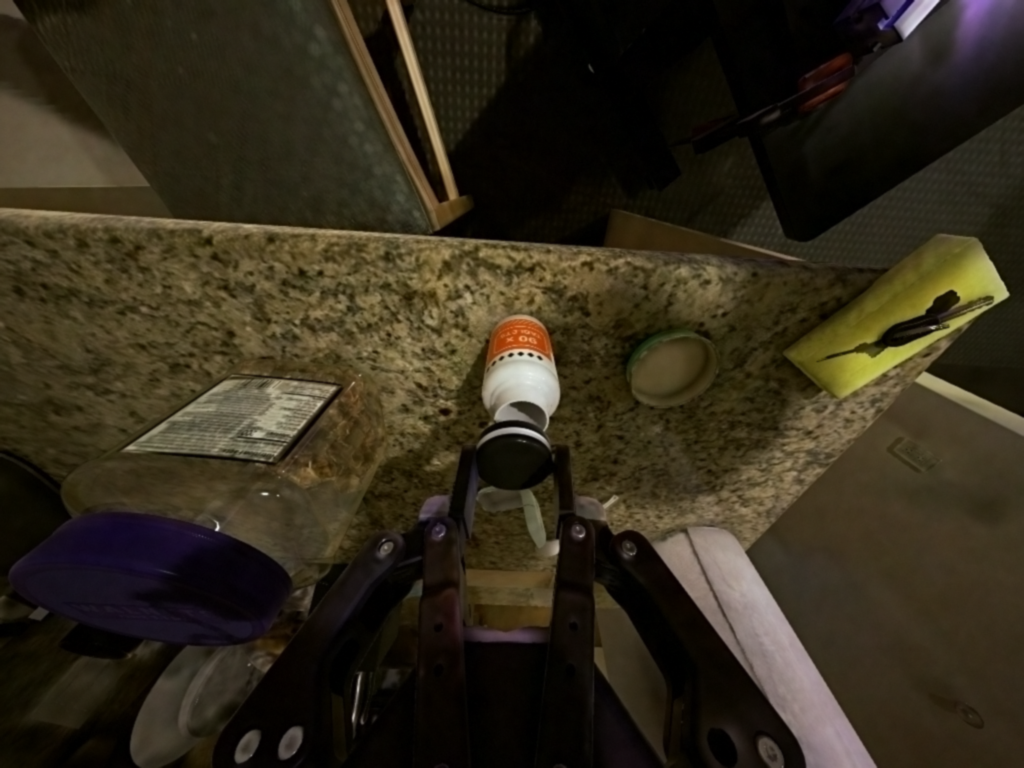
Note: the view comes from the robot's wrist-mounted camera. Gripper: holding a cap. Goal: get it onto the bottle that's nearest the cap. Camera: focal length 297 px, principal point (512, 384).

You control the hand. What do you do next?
Shift the cap 5 mm right and 5 mm toward the camera. Then guide it straight on.
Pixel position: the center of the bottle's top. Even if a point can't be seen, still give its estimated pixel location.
(521, 421)
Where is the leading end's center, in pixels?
(513, 447)
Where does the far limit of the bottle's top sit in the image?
(521, 440)
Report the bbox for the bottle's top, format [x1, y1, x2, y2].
[494, 399, 549, 440]
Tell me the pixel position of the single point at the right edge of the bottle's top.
(549, 421)
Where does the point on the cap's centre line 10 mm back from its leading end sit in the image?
(513, 461)
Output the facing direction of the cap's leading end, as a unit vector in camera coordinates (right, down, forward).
[0.00, -0.58, 0.82]
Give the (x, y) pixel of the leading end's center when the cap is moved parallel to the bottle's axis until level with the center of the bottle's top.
(513, 427)
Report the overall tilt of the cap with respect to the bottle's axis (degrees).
1.0°
